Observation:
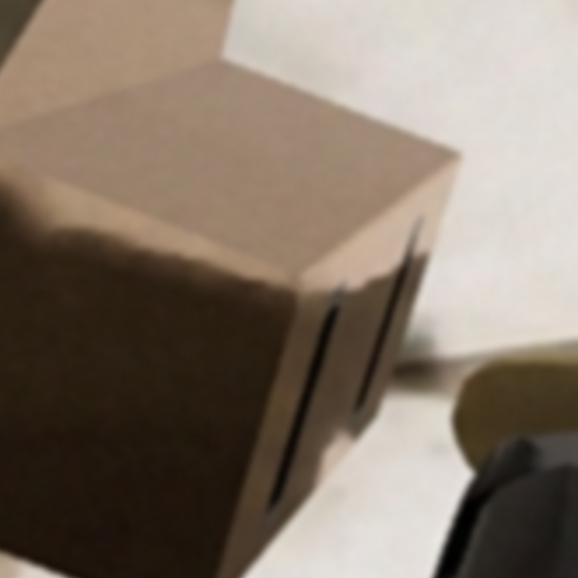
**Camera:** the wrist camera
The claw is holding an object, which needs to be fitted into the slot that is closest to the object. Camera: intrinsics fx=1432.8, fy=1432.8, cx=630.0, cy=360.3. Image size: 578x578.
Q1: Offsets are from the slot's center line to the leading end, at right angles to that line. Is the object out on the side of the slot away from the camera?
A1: No
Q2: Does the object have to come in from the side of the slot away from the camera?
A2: No
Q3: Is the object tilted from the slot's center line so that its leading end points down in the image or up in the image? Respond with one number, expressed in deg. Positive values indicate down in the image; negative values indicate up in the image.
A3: -3
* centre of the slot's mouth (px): (302,410)
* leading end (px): (459,396)
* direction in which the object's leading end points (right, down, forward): [-0.91, -0.41, 0.05]
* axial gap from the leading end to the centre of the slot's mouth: 18.4 mm
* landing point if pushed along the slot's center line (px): (321,341)
